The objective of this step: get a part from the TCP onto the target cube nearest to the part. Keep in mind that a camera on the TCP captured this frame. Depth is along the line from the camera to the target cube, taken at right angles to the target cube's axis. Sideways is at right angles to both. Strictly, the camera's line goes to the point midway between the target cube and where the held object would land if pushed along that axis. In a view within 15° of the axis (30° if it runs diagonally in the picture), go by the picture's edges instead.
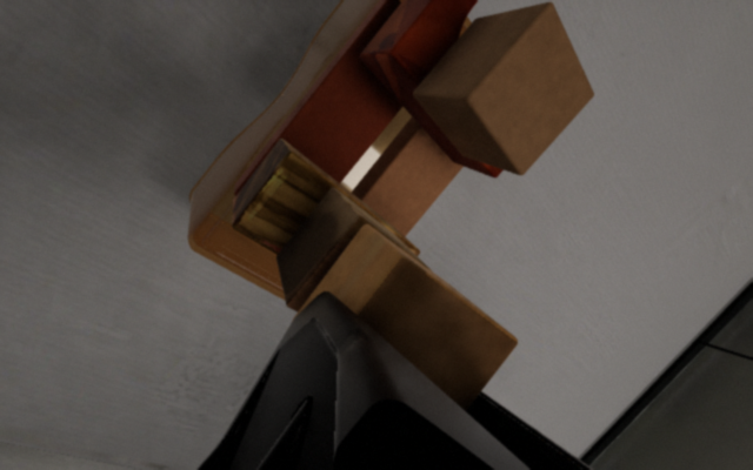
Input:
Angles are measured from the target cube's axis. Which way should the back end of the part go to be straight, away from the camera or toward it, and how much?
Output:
Away from the camera, 12 degrees.
